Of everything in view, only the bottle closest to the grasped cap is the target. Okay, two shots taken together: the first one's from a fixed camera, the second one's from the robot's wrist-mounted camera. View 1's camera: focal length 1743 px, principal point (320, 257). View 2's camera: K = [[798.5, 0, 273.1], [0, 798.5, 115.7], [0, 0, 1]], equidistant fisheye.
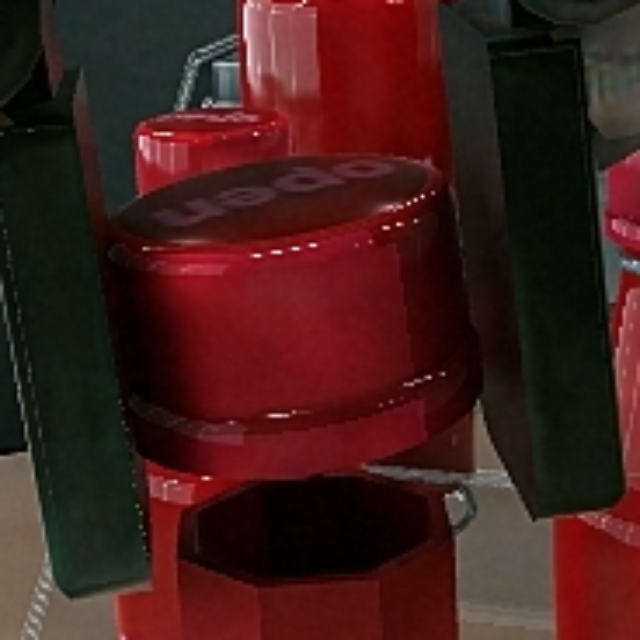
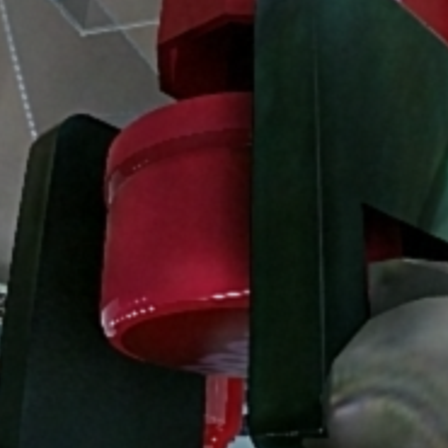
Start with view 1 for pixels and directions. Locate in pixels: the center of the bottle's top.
(313, 523)
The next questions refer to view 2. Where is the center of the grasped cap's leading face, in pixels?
(258, 173)
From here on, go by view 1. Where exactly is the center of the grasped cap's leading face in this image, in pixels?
(304, 400)
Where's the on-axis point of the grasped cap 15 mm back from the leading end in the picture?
(277, 224)
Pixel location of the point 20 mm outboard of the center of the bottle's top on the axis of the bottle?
(298, 292)
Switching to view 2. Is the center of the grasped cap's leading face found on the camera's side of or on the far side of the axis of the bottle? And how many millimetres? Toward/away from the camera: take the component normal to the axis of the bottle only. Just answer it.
Camera's side, 0.4 mm
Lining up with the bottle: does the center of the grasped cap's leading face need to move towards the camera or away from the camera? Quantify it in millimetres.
Away, 0.4 mm
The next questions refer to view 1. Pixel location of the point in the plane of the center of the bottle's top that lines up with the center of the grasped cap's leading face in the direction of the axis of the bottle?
(312, 526)
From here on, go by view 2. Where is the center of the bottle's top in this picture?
(265, 77)
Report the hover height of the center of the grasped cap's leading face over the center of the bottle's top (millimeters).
11.0 mm
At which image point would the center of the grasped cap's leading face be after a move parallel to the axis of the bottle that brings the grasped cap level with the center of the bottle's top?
(263, 75)
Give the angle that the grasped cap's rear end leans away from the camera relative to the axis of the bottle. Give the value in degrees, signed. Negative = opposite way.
-4
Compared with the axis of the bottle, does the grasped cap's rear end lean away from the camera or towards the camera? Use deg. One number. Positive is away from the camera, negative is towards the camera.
-4
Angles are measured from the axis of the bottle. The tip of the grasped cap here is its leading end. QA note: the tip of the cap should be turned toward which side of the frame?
Right
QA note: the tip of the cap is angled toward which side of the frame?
Left
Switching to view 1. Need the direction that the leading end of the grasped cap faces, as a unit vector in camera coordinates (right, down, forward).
[0.14, 0.95, 0.29]
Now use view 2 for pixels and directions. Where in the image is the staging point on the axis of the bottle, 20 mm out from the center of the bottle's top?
(255, 264)
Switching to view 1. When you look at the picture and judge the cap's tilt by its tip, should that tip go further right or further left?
The tip should go further left.
